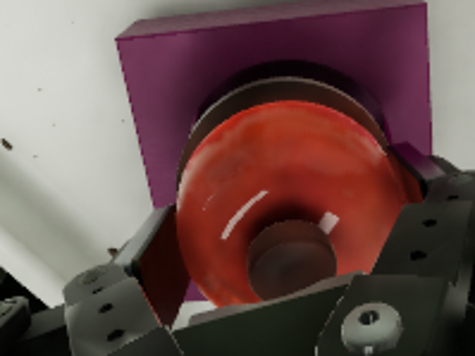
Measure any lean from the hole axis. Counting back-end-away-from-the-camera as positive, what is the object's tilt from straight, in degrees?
-9.0 degrees

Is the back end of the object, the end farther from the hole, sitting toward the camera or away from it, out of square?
Toward the camera

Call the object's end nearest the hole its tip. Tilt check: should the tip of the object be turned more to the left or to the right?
right

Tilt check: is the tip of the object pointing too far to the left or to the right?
left

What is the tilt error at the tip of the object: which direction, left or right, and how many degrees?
Left, 3.0°
